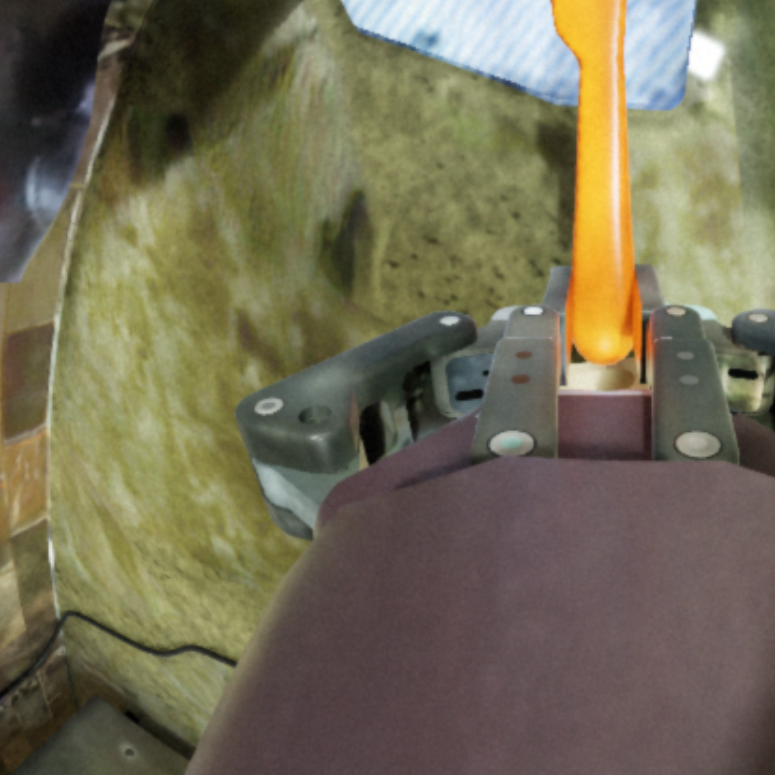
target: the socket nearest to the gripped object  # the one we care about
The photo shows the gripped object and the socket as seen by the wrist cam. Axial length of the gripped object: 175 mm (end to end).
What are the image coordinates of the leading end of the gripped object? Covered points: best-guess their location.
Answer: (604, 363)
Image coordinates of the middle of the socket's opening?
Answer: (600, 381)
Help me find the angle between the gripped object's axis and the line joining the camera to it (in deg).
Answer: 55.3
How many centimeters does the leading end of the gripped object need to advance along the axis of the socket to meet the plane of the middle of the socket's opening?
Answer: 0.19 cm
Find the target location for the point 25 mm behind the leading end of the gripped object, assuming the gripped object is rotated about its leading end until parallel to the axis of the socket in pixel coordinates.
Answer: (595, 295)
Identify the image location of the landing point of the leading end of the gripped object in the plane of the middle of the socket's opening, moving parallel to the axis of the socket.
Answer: (605, 368)
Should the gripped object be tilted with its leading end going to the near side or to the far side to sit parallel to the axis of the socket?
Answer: near side
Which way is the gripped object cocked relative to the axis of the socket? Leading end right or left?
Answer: left
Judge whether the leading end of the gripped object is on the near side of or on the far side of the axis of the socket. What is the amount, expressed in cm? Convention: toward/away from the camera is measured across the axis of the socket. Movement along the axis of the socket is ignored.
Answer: 0.74 cm to the far side
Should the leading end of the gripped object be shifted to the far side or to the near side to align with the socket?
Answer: near side
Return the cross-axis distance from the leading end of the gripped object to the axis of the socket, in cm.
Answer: 0.77
